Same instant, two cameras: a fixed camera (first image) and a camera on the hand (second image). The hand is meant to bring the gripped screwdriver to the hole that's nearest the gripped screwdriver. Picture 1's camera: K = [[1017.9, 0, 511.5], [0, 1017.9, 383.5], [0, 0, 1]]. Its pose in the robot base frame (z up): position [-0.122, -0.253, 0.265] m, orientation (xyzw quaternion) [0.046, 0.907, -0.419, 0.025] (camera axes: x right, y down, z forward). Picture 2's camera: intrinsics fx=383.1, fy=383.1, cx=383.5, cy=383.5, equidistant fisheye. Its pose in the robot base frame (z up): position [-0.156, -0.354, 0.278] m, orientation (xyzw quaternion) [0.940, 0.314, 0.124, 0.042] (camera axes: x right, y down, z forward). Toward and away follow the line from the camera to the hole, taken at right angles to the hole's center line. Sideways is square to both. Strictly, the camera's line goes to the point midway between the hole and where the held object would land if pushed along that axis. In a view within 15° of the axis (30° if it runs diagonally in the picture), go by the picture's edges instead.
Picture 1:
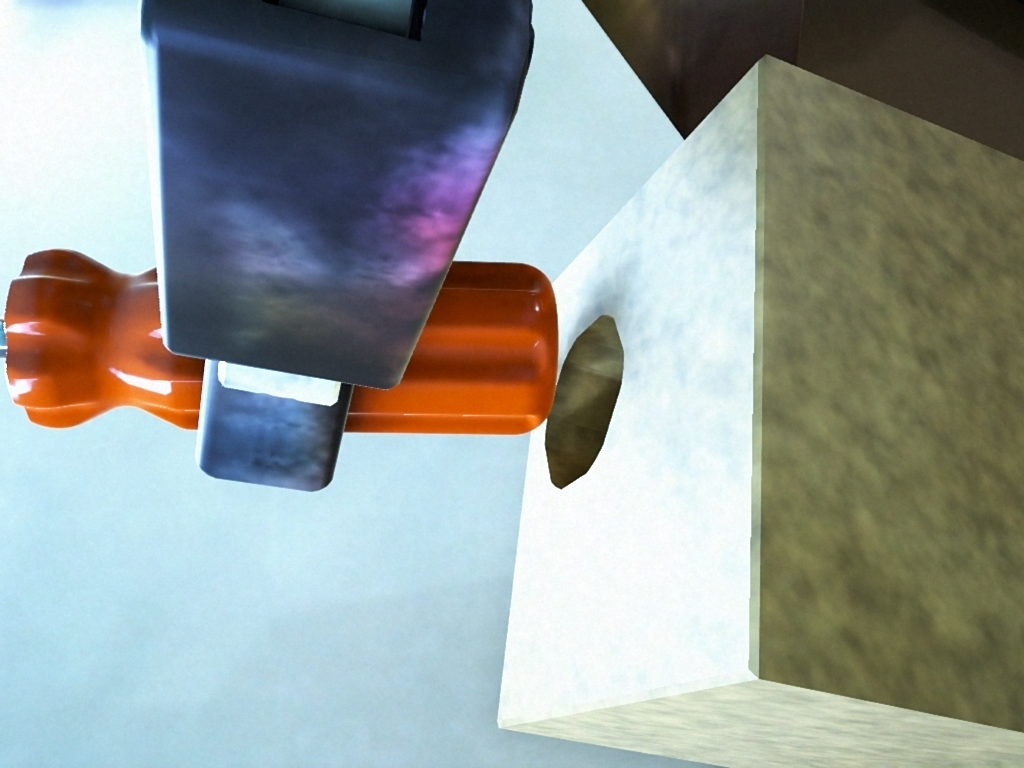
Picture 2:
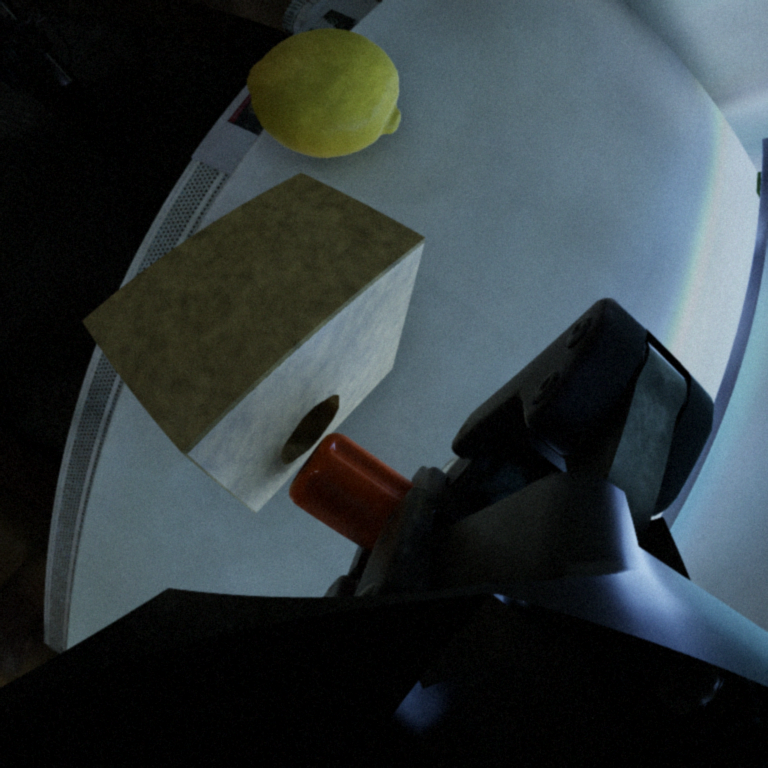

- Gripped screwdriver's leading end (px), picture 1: (549, 349)
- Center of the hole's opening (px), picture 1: (581, 401)
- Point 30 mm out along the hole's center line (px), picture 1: (413, 354)
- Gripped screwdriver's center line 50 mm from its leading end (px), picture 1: (254, 343)
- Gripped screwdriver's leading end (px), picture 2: (307, 461)
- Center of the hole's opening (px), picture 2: (311, 430)
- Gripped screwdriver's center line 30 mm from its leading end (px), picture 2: (378, 510)
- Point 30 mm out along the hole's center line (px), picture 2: (379, 486)
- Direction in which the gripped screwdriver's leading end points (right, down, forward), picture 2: [-0.80, -0.59, -0.10]
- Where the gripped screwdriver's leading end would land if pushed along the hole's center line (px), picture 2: (294, 450)
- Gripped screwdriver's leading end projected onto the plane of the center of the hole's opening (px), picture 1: (581, 359)
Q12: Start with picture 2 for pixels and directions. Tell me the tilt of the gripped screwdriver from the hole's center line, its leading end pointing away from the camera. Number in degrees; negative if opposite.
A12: -17
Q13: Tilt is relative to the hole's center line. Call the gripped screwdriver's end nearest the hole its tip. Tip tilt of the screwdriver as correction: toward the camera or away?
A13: As correction, the tip should be tilted 17° away from the camera.
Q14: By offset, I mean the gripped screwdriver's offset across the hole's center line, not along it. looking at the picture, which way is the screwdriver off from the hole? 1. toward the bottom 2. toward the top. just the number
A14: 1
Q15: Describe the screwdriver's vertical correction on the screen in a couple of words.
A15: Move it up
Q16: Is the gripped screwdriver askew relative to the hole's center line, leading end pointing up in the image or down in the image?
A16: Down
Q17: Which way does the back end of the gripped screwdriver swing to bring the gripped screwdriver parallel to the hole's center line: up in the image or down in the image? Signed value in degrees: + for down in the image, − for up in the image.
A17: 5
